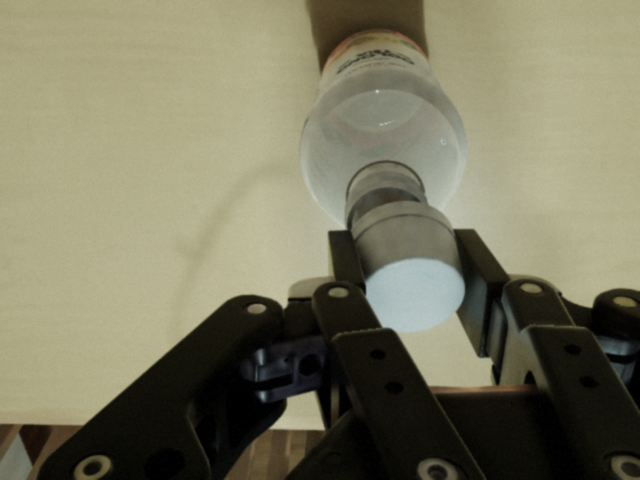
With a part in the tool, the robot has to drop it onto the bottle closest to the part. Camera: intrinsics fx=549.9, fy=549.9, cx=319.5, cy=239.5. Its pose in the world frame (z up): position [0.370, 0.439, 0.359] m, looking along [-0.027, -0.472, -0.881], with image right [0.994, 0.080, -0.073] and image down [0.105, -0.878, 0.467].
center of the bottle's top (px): (387, 224)
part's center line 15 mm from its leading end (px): (407, 277)
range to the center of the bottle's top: 17.1 cm
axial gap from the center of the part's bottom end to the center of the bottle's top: 3.6 mm
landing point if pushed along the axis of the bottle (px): (399, 238)
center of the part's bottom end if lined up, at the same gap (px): (387, 230)
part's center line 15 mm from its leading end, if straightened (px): (402, 269)
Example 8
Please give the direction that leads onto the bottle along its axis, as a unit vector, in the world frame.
[0.00, 0.00, -1.00]
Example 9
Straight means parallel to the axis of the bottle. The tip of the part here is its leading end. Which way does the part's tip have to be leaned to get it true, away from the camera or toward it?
Away
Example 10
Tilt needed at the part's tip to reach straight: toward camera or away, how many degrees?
Away, 12°
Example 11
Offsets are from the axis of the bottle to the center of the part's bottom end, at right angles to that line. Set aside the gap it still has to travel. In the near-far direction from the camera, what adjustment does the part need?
Move it nearer the camera.
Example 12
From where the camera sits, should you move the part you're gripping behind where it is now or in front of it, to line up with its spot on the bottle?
In front
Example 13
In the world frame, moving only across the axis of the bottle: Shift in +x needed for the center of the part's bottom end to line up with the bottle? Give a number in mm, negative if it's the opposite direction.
-4.2
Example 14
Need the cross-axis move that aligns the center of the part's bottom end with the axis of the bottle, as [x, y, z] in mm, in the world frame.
[-4.2, 4.3, 0.0]
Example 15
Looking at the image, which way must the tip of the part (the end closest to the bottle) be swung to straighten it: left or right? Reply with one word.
right
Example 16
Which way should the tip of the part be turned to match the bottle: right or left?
Right
